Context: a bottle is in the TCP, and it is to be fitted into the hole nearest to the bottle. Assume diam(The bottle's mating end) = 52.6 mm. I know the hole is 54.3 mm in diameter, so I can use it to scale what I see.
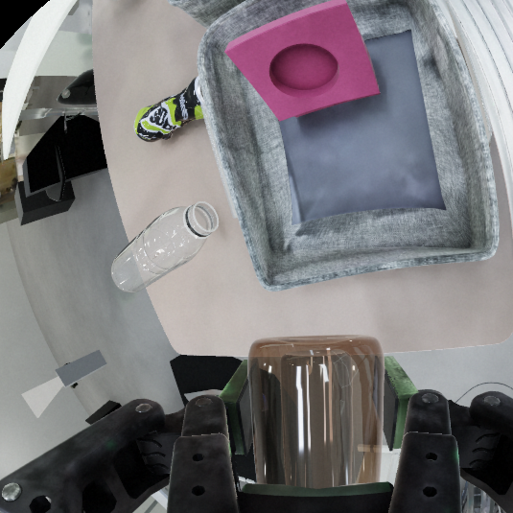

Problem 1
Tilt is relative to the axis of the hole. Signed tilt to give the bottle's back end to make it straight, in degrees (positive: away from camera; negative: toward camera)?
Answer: -7°

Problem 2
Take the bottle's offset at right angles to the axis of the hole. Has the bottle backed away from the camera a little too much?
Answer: No

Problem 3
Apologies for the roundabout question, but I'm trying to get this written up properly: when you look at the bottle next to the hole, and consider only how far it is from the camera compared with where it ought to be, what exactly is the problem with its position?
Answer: It's too close to the camera

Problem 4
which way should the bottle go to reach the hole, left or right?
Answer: left

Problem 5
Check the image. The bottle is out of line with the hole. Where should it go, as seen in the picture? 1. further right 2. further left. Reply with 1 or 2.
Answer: 2
